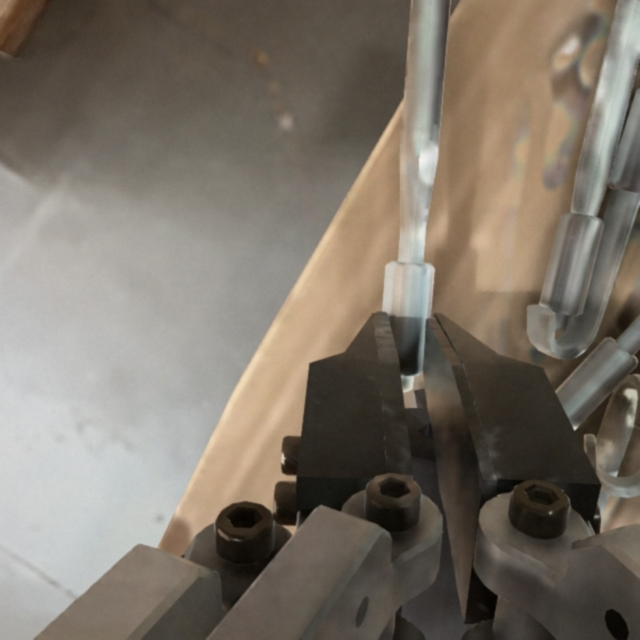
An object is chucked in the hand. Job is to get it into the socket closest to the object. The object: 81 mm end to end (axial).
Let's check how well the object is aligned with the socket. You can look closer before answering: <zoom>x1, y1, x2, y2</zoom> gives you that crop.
<zoom>280, 250, 530, 500</zoom>
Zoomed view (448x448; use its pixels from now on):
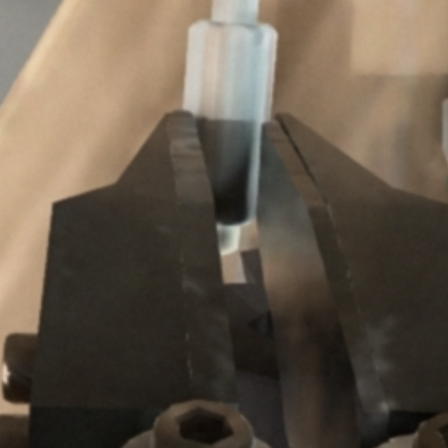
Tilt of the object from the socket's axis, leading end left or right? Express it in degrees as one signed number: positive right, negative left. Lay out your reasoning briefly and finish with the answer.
Leading end at (215, 251)
20 mm back along its center line: (231, 57)
If it were straight, that would be at (235, 58)
The difference has a component of 3.9 px left
At about 10.09 px/mm, that's 3.9 / 10.09 = 0.4 mm
Its back end leans asin(0.4 / 20) = 1° that way, so its leading end points right
Answer: 1
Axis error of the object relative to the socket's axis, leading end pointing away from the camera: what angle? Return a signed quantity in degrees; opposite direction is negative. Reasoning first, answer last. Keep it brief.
Leading end at (215, 251)
20 mm back along its center line: (231, 57)
If it were straight, that would be at (235, 58)
The difference has a component of 0.5 px away from the camera
At about 1.22 px/mm, that's 0.5 / 1.22 = 0.4 mm
Its back end leans asin(0.4 / 20) = 1° that way, so its leading end points toward the camera
Answer: -1
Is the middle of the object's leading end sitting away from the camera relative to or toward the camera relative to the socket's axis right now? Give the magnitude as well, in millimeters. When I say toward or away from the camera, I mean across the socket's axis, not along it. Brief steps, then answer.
Leading end at (215, 251), socket at (304, 329)
Gap along the axis ≈ 5.8 mm
Pushed straight in, it lands at (210, 306)
Its miss has a component of 11.3 px away from the camera
Scale that way ≈ 3.05 px/mm
Offset = 11.3 / 3.05 = 3.7 mm
Answer: Away, 3.7 mm
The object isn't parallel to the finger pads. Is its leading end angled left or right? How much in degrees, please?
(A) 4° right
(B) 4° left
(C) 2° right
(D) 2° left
D
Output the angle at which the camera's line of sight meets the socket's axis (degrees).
72°
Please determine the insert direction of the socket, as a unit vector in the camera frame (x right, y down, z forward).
[-0.08, 0.98, 0.18]
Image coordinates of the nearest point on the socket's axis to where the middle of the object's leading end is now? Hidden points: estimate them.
(311, 273)
